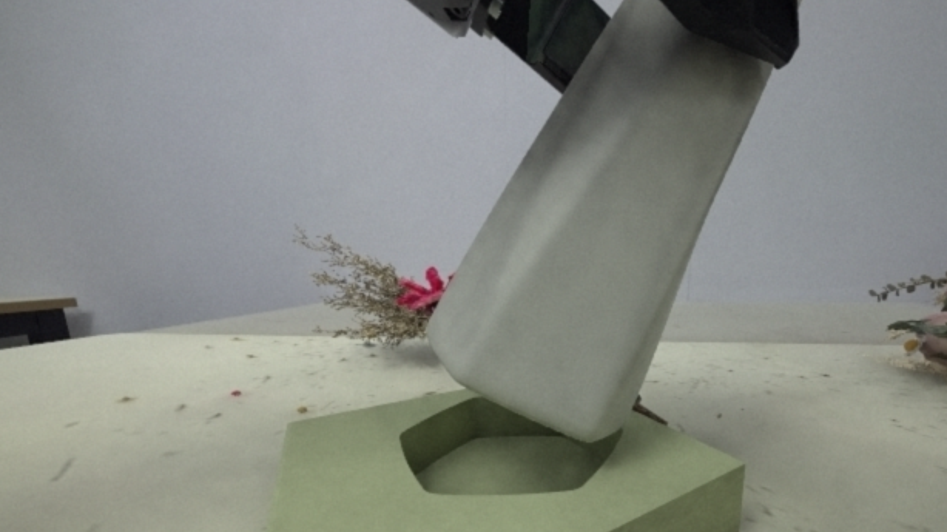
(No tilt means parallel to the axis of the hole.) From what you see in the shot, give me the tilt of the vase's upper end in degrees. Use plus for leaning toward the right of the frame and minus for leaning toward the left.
27°

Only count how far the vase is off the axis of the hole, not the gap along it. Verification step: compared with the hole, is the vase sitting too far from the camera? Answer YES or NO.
YES

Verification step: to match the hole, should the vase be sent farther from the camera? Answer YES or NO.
NO

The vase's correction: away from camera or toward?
Toward the camera.

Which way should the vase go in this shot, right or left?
It should go left.

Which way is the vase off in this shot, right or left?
It's off to the right.

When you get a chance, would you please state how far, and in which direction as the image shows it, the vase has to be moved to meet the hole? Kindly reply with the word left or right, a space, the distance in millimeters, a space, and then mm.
left 5 mm
